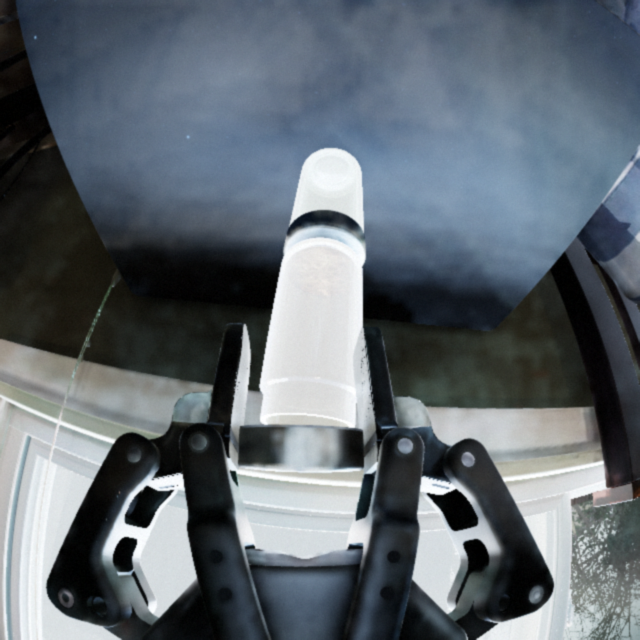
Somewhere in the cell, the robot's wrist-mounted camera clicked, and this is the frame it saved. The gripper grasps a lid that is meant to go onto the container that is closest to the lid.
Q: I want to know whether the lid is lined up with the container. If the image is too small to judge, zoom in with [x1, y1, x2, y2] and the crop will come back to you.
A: [200, 290, 420, 510]
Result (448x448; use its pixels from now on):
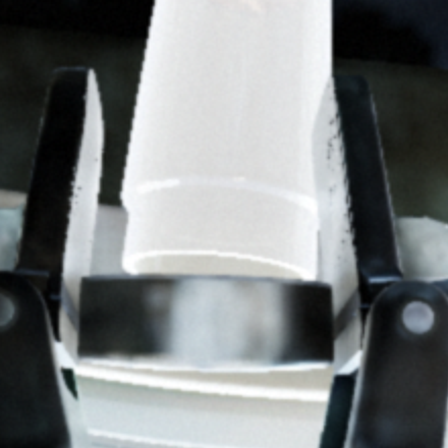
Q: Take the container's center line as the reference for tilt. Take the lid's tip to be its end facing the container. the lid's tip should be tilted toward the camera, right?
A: no
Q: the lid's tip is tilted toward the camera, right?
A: yes
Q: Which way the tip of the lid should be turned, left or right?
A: It should be turned to the right.
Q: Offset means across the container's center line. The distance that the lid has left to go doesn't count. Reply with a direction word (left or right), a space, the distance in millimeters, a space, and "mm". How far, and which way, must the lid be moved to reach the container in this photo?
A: right 2 mm
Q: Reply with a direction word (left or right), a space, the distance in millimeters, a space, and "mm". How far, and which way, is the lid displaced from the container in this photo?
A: left 2 mm
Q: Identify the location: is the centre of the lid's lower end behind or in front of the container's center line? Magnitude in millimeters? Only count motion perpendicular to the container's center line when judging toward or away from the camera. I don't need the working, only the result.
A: In front, 17 mm
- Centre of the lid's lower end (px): [204, 288]
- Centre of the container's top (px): [218, 277]
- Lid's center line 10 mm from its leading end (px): [203, 345]
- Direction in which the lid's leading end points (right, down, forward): [0.01, -0.90, 0.43]
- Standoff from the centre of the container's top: 6 mm
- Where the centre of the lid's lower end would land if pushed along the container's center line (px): [208, 254]
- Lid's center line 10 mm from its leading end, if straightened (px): [199, 344]
